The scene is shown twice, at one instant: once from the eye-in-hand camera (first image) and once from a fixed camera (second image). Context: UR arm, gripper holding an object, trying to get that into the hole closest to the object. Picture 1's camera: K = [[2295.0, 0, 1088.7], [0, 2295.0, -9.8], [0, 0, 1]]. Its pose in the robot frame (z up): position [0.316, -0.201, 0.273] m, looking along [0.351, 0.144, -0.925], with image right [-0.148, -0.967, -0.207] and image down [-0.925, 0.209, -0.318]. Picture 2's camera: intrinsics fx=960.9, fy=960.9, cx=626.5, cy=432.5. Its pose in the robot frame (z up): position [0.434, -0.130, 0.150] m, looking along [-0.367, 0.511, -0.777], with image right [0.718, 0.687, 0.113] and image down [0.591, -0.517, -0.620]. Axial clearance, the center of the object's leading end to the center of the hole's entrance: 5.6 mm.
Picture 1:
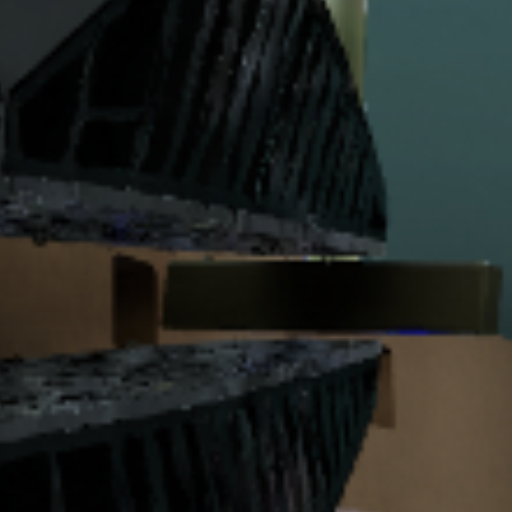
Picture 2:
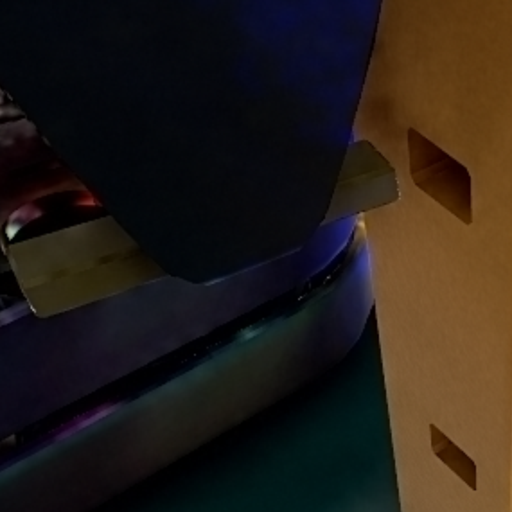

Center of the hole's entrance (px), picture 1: (135, 307)
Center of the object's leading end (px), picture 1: (172, 295)
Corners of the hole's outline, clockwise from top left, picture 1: (113, 250), (156, 265), (157, 363), (113, 351)
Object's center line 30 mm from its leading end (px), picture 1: (493, 299)
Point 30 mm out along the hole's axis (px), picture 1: (448, 242)
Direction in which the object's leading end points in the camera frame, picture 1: [-0.98, 0.01, 0.19]
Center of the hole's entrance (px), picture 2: (439, 176)
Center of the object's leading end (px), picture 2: (384, 168)
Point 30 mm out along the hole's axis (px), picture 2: (136, 323)
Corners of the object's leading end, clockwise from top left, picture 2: (367, 135), (396, 166), (402, 201), (373, 170)
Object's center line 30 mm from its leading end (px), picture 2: (20, 283)
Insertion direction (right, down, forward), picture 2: [0.69, -0.52, 0.51]
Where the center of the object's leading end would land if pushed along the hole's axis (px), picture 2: (434, 145)
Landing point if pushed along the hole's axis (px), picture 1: (114, 307)

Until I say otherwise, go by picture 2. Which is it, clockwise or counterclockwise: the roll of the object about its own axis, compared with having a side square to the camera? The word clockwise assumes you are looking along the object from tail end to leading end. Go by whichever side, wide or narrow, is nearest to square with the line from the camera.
Clockwise

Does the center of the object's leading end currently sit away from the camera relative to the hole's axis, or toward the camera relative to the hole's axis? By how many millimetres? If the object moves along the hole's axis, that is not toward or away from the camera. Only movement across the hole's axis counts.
Toward, 1.6 mm

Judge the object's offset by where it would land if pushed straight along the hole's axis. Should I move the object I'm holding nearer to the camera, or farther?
I should move it farther.

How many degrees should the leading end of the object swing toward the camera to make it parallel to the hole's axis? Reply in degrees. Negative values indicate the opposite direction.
-9.4

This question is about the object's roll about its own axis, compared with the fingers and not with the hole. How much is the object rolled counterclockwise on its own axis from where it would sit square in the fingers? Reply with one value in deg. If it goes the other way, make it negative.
-5.0

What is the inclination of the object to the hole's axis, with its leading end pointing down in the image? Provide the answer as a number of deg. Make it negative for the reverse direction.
6.8

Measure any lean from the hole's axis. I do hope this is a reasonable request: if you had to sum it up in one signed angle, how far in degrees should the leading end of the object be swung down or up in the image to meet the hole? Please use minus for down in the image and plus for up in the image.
+6.8°

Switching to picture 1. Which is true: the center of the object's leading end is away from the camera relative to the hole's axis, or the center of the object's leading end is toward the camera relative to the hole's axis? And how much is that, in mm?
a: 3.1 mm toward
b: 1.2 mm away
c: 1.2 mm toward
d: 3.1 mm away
a

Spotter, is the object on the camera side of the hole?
Yes
